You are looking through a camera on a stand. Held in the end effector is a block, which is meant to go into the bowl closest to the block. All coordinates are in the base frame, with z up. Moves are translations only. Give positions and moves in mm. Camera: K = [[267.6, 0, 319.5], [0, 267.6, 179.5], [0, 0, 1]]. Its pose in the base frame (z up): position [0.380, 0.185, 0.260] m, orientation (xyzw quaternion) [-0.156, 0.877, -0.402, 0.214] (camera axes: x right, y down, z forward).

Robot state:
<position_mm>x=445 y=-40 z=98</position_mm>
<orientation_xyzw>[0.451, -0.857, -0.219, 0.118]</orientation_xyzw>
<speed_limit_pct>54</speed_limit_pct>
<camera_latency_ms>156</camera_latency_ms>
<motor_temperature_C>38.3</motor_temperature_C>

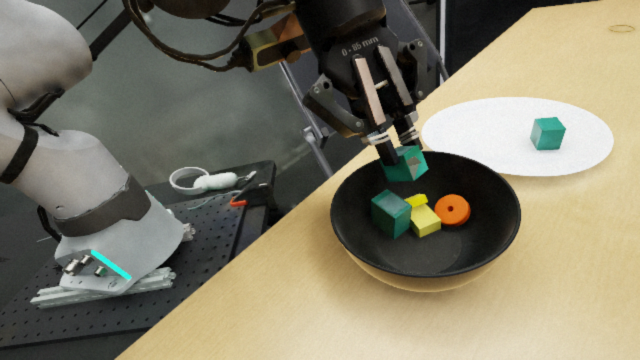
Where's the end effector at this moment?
x=445 y=-40 z=98
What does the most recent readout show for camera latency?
156 ms
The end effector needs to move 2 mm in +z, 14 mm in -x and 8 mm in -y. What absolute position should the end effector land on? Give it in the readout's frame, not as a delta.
x=431 y=-48 z=100
